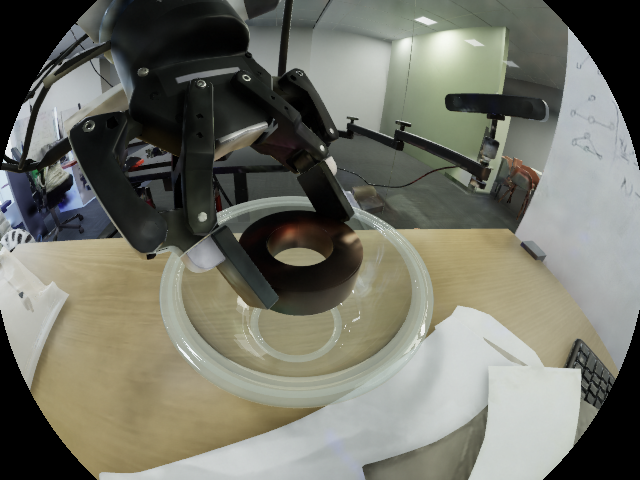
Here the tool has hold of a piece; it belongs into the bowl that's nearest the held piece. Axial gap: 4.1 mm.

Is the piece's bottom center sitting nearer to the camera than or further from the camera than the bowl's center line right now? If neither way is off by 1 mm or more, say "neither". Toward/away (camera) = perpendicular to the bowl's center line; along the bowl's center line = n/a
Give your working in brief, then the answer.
Bottom at (299, 267), bowl at (297, 255)
Gap along the axis ≈ 4.1 mm
Pushed straight in, it lands at (299, 272)
Its miss has a component of 16.9 px nearer to the camera
Scale that way ≈ 1.12 px/mm
Offset = 16.9 / 1.12 = 15.1 mm
=> Nearer

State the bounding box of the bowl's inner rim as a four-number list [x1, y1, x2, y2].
[172, 199, 421, 382]

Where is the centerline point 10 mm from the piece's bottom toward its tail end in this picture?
(300, 254)

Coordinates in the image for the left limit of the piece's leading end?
(242, 265)

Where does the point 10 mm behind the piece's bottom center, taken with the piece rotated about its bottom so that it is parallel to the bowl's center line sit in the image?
(300, 254)

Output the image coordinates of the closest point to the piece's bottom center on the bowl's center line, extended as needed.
(297, 250)
